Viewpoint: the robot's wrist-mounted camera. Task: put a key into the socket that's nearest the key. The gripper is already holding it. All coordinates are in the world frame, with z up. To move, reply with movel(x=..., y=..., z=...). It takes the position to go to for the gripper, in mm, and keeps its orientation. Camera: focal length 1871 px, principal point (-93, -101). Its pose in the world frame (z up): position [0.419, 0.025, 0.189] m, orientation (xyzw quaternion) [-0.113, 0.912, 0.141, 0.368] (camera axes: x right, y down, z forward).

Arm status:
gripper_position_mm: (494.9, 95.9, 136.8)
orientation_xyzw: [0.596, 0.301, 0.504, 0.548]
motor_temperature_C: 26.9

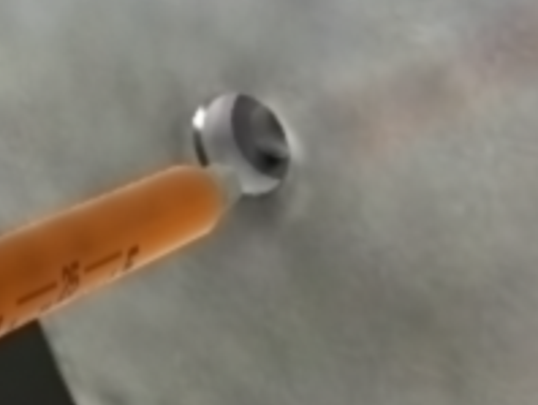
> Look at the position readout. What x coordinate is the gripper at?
494.9
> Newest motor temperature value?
26.9 C
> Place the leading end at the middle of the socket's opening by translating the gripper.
movel(x=495.8, y=92.4, z=133.5)
